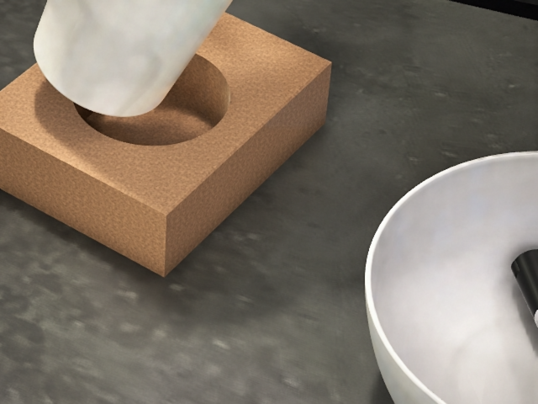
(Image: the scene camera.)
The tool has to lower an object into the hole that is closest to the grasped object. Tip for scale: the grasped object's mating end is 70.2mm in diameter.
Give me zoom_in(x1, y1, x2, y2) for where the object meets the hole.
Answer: zoom_in(0, 0, 330, 330)
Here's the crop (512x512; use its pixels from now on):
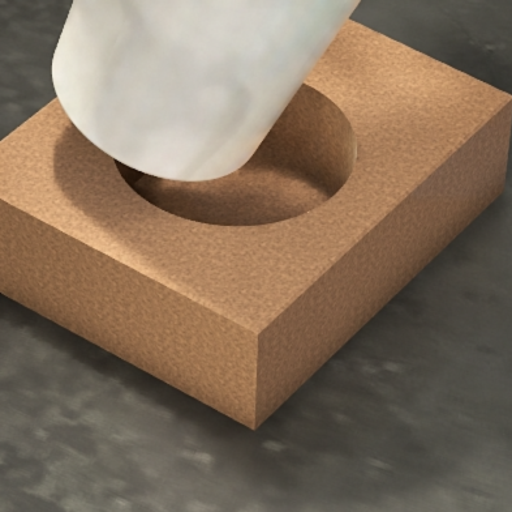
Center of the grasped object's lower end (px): (154, 103)
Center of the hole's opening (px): (234, 144)
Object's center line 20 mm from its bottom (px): (178, 55)
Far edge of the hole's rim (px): (234, 67)
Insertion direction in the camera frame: [-0.06, 0.73, 0.68]
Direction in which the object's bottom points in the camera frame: [-0.42, 0.64, 0.64]
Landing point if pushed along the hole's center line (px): (153, 144)
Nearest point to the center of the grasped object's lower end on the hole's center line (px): (235, 103)
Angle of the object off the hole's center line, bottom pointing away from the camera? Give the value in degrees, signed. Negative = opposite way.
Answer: 3
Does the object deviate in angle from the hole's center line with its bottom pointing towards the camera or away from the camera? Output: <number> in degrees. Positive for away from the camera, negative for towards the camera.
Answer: 3
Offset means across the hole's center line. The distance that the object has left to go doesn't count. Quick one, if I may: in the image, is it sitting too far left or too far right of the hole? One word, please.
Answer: left
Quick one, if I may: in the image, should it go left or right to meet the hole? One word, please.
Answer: right
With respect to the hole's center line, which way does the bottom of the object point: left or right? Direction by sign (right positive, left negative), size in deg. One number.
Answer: -21
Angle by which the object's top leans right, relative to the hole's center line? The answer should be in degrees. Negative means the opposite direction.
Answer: 21
